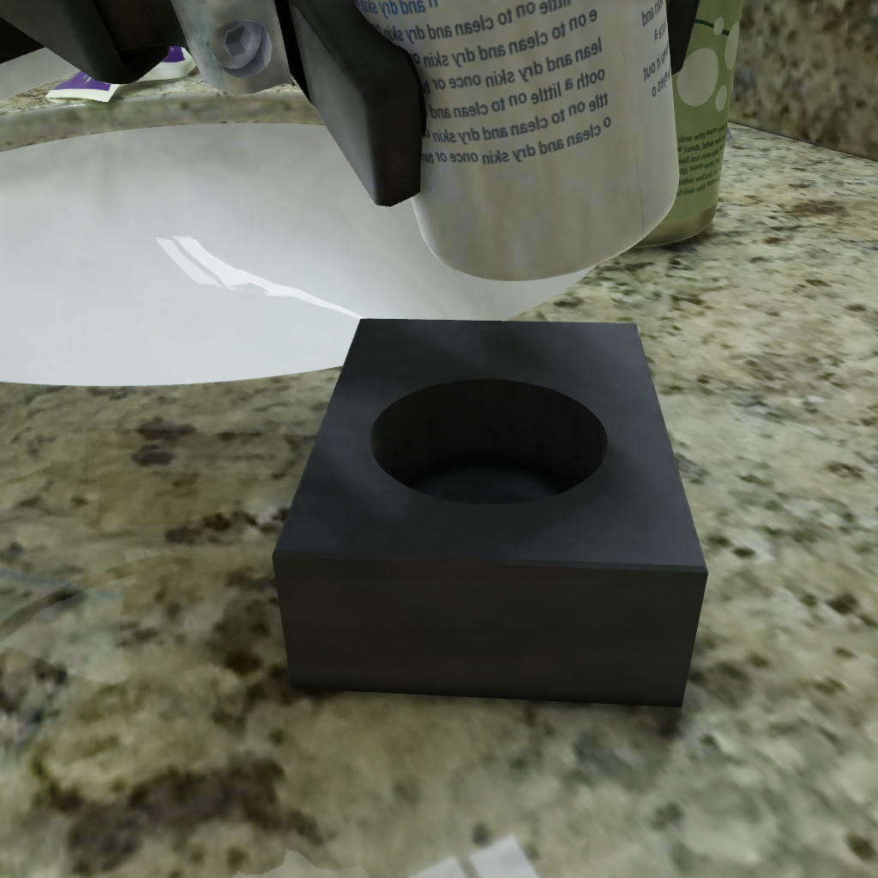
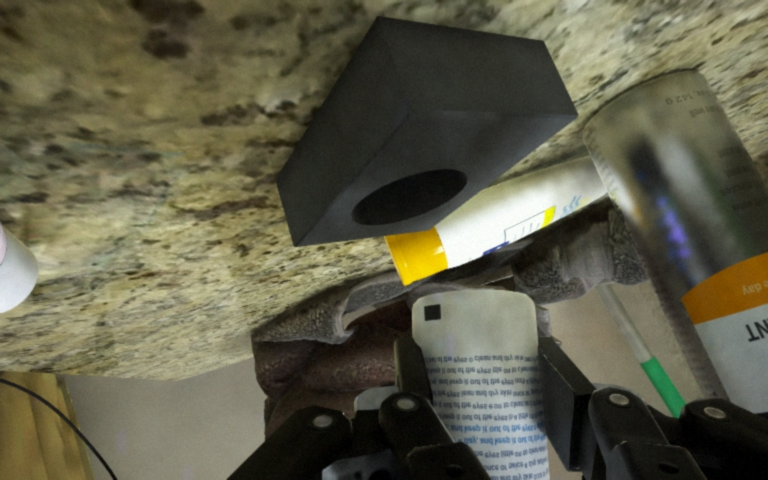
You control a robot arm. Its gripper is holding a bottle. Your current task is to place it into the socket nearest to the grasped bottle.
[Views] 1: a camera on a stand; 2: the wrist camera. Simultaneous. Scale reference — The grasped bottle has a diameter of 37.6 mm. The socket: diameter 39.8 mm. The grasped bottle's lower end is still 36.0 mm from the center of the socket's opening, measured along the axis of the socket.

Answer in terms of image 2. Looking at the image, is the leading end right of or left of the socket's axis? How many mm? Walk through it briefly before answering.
Leading end at (471, 296), socket at (409, 199)
Gap along the axis ≈ 36.0 mm
Pushed straight in, it lands at (434, 194)
Its miss has a component of 24.7 px right
Scale that way ≈ 3.05 px/mm
Offset = 24.7 / 3.05 = 8.1 mm
Answer: Right, 8.1 mm

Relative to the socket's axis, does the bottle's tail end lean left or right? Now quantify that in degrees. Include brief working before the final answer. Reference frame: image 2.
Leading end at (471, 296)
30 mm back along its center line: (477, 397)
If it were straight, that would be at (506, 392)
The difference has a component of 29.2 px left
At about 3.37 px/mm, that's 29.2 / 3.37 = 8.7 mm
Its tail end leans asin(8.7 / 30) = 17° that way, so its leading end points right
Answer: Left, 17°

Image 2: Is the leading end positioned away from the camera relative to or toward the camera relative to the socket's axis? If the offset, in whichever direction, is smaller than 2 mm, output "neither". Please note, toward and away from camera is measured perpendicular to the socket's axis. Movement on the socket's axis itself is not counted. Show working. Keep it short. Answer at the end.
Image 2: leading end at (471, 296), socket at (409, 199)
Image 1: leading end at (549, 219), socket at (487, 434)
Let g be the gap along the axis, d the offset away from image 2's camera, and s the offset to the right in image 2
s ≈ 8.1 mm
In image 2 it looks 35.1 mm out along the axis: 0.94 g + 0.33 d - 0.01 s = 35.1
In image 1 it looks 31.9 mm out along the axis: 0.85 g - 0.41 d + 0.33 s = 31.9
Solving: g = 36.1 mm, d = 3.6 mm
Answer: Away
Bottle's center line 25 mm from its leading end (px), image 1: (517, 48)
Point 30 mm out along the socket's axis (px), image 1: (491, 264)
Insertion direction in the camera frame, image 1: [0.01, 0.85, 0.53]
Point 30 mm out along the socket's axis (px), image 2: (439, 285)
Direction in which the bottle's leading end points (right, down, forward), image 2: [-0.01, -0.97, 0.25]
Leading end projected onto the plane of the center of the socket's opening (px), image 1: (538, 428)
